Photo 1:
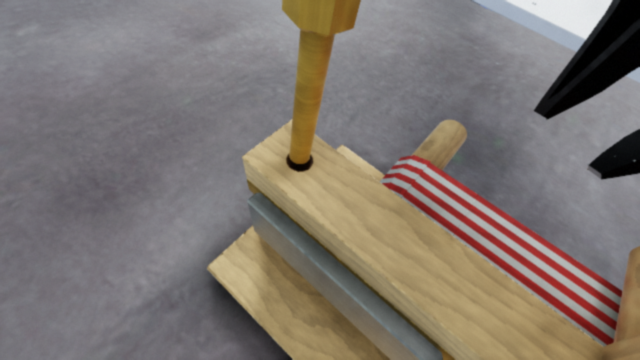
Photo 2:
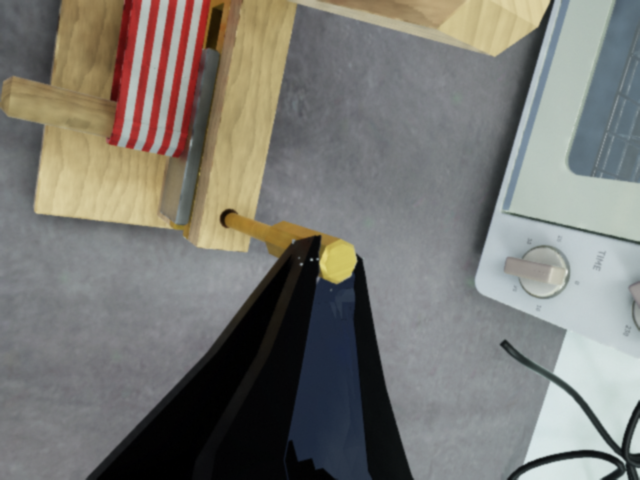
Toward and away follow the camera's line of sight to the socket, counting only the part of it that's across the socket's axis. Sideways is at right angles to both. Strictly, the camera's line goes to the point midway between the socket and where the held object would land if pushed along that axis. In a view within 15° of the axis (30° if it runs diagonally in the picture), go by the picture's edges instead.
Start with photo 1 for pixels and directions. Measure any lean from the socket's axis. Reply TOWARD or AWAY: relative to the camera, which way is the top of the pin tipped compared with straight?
TOWARD

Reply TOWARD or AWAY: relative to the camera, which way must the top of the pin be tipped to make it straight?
AWAY

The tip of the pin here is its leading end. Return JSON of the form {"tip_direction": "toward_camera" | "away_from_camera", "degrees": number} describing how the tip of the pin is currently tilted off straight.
{"tip_direction": "away_from_camera", "degrees": 2}

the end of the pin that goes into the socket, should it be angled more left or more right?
right

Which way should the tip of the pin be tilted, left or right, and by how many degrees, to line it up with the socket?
Right, 2 degrees

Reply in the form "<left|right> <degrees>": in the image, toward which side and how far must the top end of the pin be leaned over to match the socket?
left 2
